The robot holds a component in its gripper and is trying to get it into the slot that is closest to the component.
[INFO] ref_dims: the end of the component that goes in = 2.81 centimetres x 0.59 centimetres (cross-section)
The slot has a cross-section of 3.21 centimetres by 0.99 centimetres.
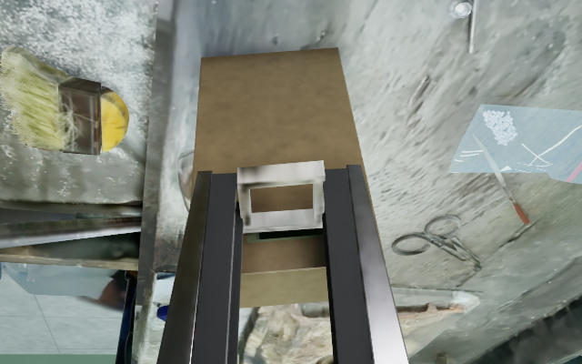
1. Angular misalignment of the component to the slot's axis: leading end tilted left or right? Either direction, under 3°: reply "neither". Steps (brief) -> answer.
Leading end at (282, 223)
20 mm back along its center line: (278, 188)
If it were straight, that would be at (279, 188)
The difference has a component of 1.1 px left
At about 3.2 px/mm, that's 1.1 / 3.2 = 0.3 mm
Its tail end leans asin(0.3 / 20) = 1° that way, so its leading end points right
=> neither
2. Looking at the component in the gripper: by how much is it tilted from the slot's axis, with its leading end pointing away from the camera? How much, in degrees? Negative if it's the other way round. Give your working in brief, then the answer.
If it were straight, the component would be seen about 33° from end-on
It's seen about 34° from end-on
Its tail end leans 34 - 33 = 1° away from the camera, so its leading end points towards the camera
=> -1
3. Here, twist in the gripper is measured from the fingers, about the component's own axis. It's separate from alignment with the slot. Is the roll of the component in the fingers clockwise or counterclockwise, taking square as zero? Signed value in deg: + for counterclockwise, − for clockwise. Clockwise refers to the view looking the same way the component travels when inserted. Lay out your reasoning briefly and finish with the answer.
Across its leading end, its midline runs from (242, 226) to (322, 220)
Square in the fingers, that would run from (242, 225) to (323, 221)
So it's rolled about 1° counterclockwise
=> +1
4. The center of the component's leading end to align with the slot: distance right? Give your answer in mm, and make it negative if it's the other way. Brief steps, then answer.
Leading end at (282, 223), slot at (301, 224)
Gap along the axis ≈ 2.0 mm
Pushed straight in, it lands at (283, 226)
Its miss has a component of 19.1 px left
Scale that way ≈ 2.86 px/mm
Offset = 19.1 / 2.86 = 6.7 mm
=> +6.7
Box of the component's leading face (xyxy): [242, 213, 323, 233]
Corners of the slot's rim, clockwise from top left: (255, 216), (345, 208), (349, 232), (256, 239)
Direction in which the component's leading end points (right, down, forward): [0.05, 0.62, 0.78]
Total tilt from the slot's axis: 1°
